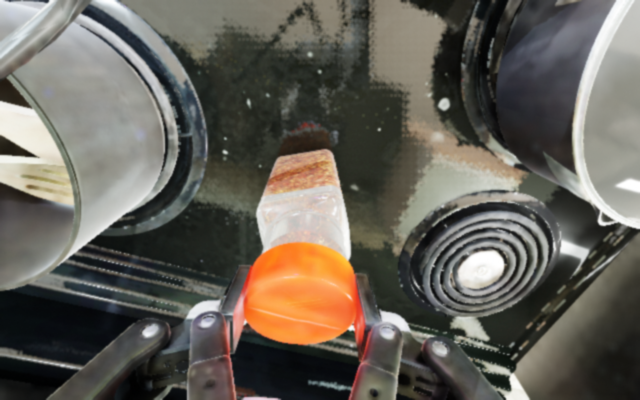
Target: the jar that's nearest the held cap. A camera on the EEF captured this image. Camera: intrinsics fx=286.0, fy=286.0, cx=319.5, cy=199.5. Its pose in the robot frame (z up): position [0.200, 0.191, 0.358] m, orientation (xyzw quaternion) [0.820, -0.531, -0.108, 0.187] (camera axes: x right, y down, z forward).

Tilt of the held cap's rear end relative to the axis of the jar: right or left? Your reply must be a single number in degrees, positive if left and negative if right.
1.2

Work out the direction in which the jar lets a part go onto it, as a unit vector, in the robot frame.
[0.00, 0.00, -1.00]

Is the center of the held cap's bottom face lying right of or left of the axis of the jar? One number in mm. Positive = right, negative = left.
0

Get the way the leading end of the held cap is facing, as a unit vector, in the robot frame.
[0.18, 0.05, -0.98]

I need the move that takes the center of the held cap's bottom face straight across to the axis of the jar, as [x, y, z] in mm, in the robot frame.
[0.2, -0.2, 0.0]

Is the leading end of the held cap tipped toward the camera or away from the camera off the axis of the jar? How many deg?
toward, 10.5 deg

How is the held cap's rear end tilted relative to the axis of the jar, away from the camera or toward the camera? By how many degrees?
away, 10.5 deg

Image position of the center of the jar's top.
[303, 269]

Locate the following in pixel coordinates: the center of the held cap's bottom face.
[302, 278]

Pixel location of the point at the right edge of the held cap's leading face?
[354, 281]

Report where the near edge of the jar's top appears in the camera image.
[305, 230]

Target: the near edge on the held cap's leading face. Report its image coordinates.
[304, 241]

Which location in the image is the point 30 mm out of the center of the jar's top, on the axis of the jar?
[301, 310]

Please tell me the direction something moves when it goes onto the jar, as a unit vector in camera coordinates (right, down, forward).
[-0.02, -0.42, 0.91]

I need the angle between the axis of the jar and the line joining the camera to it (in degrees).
38.6 deg

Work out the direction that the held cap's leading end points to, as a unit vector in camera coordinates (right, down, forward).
[0.01, -0.58, 0.82]

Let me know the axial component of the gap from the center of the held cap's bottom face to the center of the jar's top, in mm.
8 mm

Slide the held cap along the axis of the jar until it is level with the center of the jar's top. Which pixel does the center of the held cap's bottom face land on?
[303, 269]
